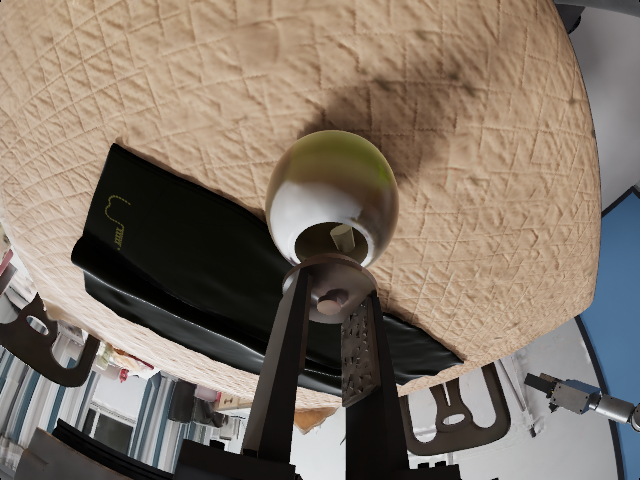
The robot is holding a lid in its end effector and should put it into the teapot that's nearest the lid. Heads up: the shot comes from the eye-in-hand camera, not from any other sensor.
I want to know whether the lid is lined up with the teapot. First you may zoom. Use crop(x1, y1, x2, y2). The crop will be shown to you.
crop(260, 170, 430, 340)
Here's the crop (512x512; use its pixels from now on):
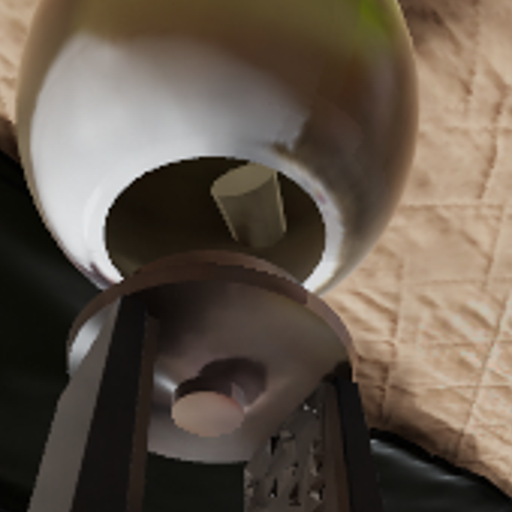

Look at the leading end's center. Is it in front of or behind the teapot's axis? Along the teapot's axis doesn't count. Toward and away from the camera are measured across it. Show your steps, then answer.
Leading end at x=213, y=330, teapot at x=214, y=242
Gap along the axis ≈ 17.6 mm
Pushed straight in, it lands at x=215, y=253
Its miss has a component of 10.4 px away from the viewer
Scale that way ≈ 3.91 px/mm
Offset = 10.4 / 3.91 = 2.7 mm
Answer: Behind

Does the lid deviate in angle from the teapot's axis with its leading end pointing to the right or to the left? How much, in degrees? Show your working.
Leading end at x=213, y=330
10 mm back along its center line: x=210, y=377
If it were straight, that would be at x=211, y=380
The difference has a component of 1.5 px to the left
At about 6.4 px/mm, that's 1.5 / 6.4 = 0.2 mm
Its rear end leans asin(0.2 / 10) = 1° that way, so its leading end points to the right
Answer: 1 deg right

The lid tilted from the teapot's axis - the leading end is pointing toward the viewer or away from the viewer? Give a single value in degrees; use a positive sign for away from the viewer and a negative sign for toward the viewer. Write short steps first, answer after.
If it were straight, the lid would be seen about 52° from end-on
It's seen about 47° from end-on
Its rear end leans 52 - 47 = 5° toward the viewer, so its leading end points away from the viewer
Answer: 5
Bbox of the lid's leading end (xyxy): [107, 250, 320, 397]
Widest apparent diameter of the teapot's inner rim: 222 px
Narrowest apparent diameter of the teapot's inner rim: 157 px
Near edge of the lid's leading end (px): x=215, y=250
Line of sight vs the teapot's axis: 46 deg
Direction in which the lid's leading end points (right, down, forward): [0.07, -0.62, 0.78]
